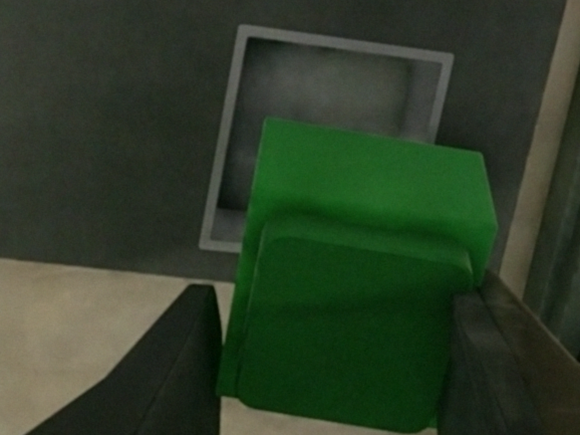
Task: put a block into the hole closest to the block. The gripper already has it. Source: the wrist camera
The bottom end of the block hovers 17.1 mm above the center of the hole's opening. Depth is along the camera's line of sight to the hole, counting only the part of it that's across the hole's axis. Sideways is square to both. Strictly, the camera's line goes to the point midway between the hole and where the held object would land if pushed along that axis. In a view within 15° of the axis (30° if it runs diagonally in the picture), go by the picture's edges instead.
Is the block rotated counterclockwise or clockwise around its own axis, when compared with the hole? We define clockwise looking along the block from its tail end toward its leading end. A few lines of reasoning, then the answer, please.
Across its leading end, its midline runs from [247, 213] to [454, 248]
Matched to the hole, that would run from [247, 211] to [453, 251]
So it's rolled about 2° counterclockwise
Final answer: Counterclockwise
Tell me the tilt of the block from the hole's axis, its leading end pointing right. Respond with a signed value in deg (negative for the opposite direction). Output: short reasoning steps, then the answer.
Leading end at [351, 231]
20 mm back along its center line: [352, 317]
If it were straight, that would be at [386, 292]
The difference has a component of 41.7 px left
At about 8.14 px/mm, that's 41.7 / 8.14 = 5.1 mm
Its tail end leans asin(5.1 / 20) = 15° that way, so its leading end points right
Final answer: 15
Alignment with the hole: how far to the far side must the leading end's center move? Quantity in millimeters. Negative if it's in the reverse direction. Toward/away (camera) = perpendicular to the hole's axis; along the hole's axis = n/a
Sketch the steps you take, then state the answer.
Leading end at [351, 231], hole at [325, 151]
Gap along the axis ≈ 17.1 mm
Pushed straight in, it lands at [327, 189]
Its miss has a component of 32.9 px to the far side
Scale that way ≈ 6.04 px/mm
Offset = 32.9 / 6.04 = 5.4 mm
Final answer: -5.4
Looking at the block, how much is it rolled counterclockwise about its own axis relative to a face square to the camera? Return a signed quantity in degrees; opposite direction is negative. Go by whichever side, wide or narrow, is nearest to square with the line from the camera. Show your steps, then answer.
Across its leading end, its midline runs from [247, 213] to [454, 248]
Square to the camera, that would run from [246, 232] to [456, 229]
So it's rolled about 12° clockwise
Final answer: -12
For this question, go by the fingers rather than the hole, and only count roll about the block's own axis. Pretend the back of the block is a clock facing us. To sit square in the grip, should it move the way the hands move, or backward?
It should move backward, 13°.
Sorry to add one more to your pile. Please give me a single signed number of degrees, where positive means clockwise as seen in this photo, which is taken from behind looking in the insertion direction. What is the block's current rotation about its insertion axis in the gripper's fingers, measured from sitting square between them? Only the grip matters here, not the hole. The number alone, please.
13
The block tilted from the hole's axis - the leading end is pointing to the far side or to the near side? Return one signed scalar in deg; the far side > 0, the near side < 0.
-3
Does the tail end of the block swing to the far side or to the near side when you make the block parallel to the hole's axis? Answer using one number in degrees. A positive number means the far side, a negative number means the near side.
-3
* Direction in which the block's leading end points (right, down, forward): [0.04, -0.42, 0.91]
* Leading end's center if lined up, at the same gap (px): [350, 189]
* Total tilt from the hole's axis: 15°
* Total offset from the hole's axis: 6.2 mm
